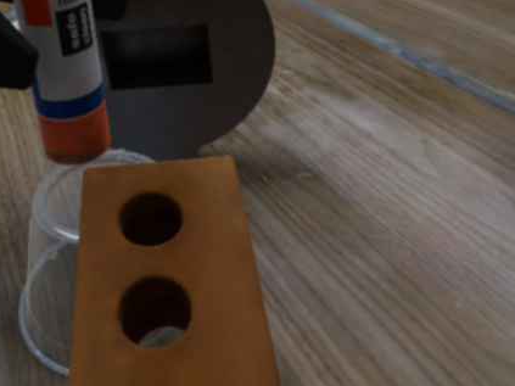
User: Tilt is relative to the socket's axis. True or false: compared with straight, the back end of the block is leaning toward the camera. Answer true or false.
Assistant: false
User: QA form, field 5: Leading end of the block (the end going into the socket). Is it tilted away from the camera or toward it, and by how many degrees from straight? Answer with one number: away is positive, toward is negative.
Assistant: -14°
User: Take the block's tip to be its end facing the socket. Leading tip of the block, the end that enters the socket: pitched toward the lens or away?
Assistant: Toward the lens
